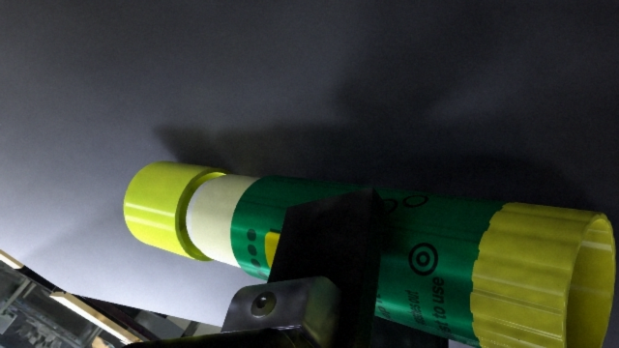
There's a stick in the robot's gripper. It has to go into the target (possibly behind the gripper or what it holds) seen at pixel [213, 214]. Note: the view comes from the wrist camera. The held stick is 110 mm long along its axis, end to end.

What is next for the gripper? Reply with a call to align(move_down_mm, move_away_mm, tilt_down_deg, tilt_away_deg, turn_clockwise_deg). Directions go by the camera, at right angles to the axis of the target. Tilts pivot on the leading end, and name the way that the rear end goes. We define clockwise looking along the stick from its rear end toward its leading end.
align(0.2, 1.7, 0, 5, 0)
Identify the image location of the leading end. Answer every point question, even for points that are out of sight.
(218, 215)
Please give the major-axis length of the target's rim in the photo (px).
86
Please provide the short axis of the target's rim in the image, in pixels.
64
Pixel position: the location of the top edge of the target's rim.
(223, 173)
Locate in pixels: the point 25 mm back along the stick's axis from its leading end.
(271, 226)
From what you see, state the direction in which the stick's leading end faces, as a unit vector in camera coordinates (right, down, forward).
[-0.73, -0.08, 0.68]
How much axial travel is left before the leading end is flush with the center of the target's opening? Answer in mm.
3.9 mm
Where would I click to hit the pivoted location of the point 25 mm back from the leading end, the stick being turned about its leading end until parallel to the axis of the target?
(275, 228)
